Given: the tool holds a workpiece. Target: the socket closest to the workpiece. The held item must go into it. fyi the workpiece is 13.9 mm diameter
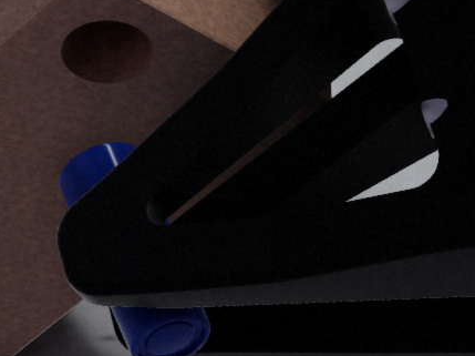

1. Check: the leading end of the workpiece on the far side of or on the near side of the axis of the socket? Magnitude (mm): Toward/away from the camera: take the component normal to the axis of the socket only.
far side, 10.5 mm
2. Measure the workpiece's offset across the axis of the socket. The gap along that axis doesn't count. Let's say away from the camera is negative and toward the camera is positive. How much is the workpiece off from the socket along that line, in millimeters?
-10.5 mm
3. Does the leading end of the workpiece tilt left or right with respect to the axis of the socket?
left
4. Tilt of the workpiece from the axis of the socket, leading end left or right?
left
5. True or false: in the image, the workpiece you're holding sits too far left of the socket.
True
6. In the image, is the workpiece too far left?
Yes
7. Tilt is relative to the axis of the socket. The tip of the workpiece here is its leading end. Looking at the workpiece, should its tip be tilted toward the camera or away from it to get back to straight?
away
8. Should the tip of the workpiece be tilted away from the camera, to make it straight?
Yes
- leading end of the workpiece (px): (100,170)
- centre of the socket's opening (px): (107,52)
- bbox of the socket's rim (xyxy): [61, 20, 153, 83]
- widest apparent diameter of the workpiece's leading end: 88 px
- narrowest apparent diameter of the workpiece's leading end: 50 px
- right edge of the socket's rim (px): (153,52)
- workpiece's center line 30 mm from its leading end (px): (162,320)
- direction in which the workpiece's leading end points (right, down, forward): [-0.31, -0.75, 0.59]
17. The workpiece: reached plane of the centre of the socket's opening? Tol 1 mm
no
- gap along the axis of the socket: 15.4 mm
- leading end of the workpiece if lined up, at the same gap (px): (107,125)
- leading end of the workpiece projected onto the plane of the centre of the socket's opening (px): (100,97)
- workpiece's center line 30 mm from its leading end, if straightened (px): (99,320)
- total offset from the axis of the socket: 10.6 mm
